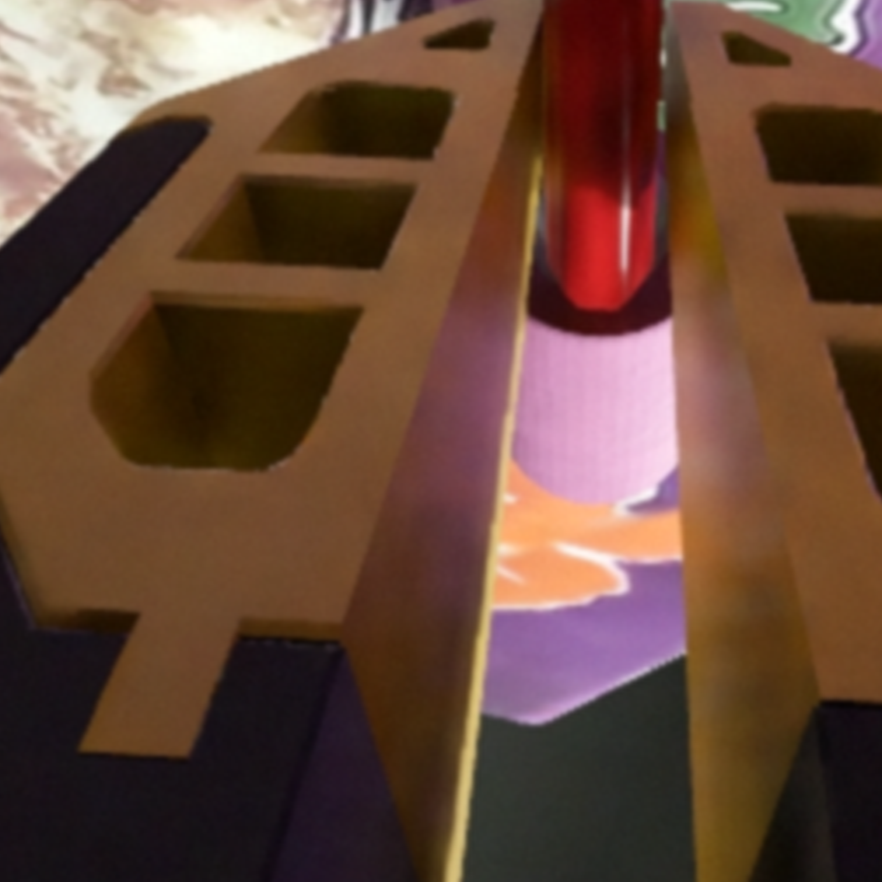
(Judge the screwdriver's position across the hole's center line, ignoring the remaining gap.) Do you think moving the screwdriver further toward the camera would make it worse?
Yes
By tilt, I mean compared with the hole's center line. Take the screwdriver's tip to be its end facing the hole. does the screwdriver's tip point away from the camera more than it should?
no
